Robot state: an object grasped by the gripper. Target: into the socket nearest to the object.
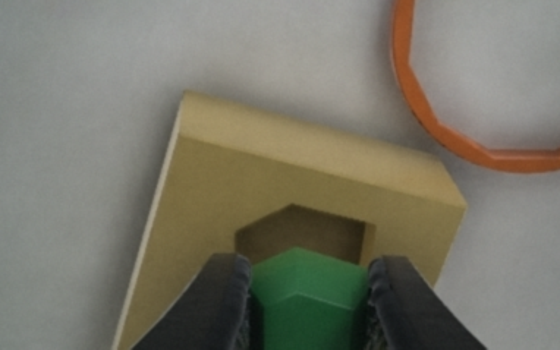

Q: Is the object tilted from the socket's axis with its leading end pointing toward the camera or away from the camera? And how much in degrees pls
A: Away, 9.8 degrees
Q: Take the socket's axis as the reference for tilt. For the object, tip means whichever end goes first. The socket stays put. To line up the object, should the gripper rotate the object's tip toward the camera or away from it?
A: Rotate the tip 9.8° toward the camera.
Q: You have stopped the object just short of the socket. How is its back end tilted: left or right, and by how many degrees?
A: Left, 3.8°
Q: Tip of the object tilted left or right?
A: Right
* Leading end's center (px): [305, 292]
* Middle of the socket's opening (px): [301, 264]
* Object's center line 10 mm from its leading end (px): [305, 320]
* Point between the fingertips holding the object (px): [308, 311]
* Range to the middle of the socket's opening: 13.8 cm
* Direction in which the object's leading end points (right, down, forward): [0.01, -0.18, 0.98]
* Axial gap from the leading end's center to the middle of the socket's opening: 7.9 mm
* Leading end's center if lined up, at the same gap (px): [306, 291]
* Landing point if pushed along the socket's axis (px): [301, 266]
